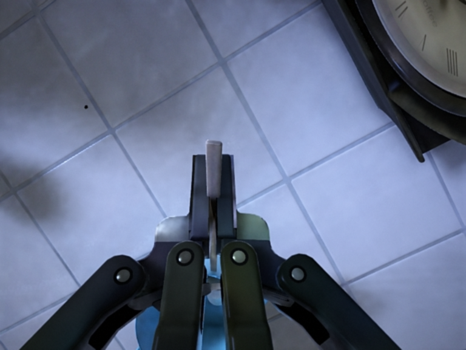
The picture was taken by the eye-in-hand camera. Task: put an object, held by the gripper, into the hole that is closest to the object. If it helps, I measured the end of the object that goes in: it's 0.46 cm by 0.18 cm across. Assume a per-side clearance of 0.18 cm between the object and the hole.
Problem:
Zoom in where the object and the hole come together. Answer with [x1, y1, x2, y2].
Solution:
[160, 230, 260, 330]
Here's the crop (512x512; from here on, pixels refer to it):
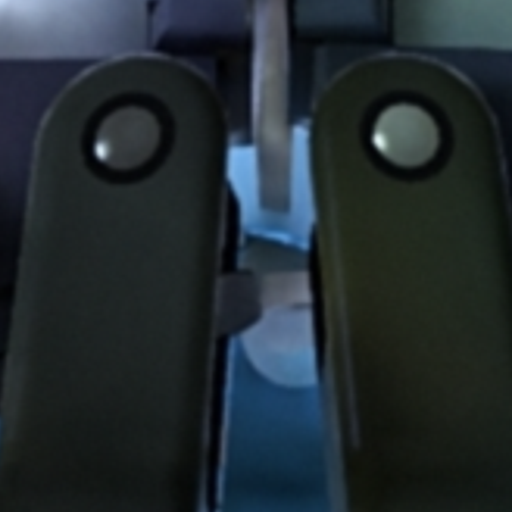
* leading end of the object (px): [274, 208]
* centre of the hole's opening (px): [289, 289]
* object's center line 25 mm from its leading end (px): [274, 170]
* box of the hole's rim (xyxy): [262, 270, 316, 309]
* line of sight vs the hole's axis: 14.1°
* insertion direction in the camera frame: [0.02, 0.54, 0.84]
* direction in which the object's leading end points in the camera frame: [-0.05, 0.46, 0.89]
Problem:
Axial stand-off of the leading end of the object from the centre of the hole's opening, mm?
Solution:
Can't tell exactly when looking along the axis: about 1 to 29 mm. A side view would help.
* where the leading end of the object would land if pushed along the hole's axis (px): [284, 248]
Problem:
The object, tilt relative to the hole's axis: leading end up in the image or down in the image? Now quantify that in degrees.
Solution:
4.9° up
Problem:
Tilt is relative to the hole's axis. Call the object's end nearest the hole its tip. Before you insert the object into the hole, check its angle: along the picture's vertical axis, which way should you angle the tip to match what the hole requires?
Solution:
Down
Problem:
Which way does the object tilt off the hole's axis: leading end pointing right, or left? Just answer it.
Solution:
left
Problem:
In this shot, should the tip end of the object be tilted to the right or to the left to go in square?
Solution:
It should be tilted to the right.
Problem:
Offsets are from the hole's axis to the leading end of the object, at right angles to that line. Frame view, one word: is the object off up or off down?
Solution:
up
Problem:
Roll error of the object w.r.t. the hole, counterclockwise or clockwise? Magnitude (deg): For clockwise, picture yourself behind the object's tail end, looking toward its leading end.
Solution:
8.8° clockwise
